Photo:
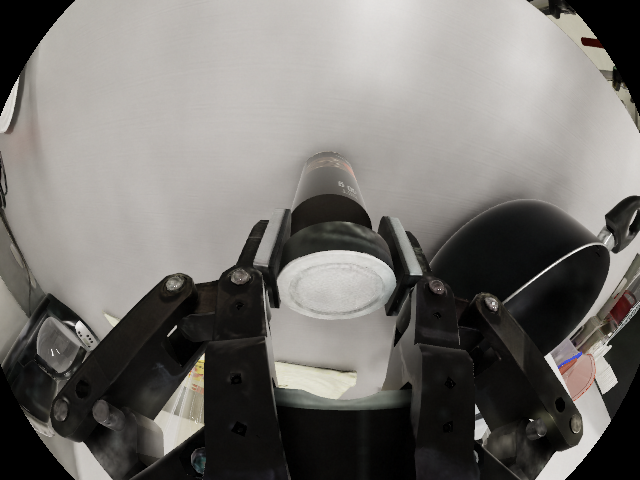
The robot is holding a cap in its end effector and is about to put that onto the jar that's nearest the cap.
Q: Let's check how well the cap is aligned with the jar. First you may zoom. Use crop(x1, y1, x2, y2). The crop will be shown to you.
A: crop(250, 130, 470, 350)
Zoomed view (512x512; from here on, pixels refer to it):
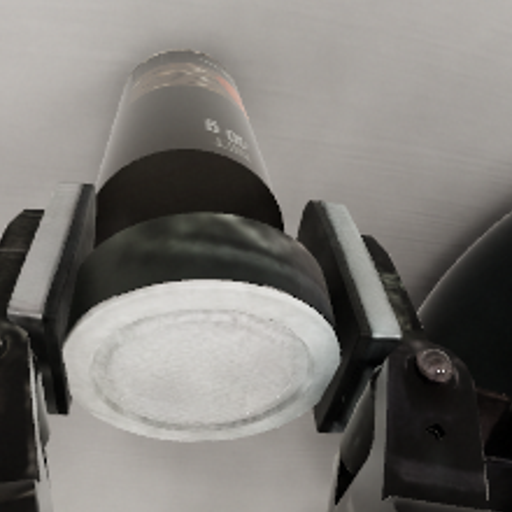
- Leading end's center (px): (198, 311)
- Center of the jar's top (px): (184, 242)
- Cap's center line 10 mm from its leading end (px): (200, 364)
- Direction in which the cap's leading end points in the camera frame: [0.02, -0.71, 0.71]
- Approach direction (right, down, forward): [0.02, -0.55, 0.83]
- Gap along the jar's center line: 26.3 mm
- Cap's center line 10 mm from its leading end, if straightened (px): (201, 355)
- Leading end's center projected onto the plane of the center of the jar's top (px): (194, 226)

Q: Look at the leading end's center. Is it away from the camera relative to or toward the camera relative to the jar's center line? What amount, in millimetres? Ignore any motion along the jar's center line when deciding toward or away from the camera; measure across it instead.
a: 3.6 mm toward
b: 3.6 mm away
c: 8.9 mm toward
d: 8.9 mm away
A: a

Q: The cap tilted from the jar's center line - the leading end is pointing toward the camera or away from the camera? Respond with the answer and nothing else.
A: Toward

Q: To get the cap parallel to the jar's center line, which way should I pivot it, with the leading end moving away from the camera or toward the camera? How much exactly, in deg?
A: 11° away
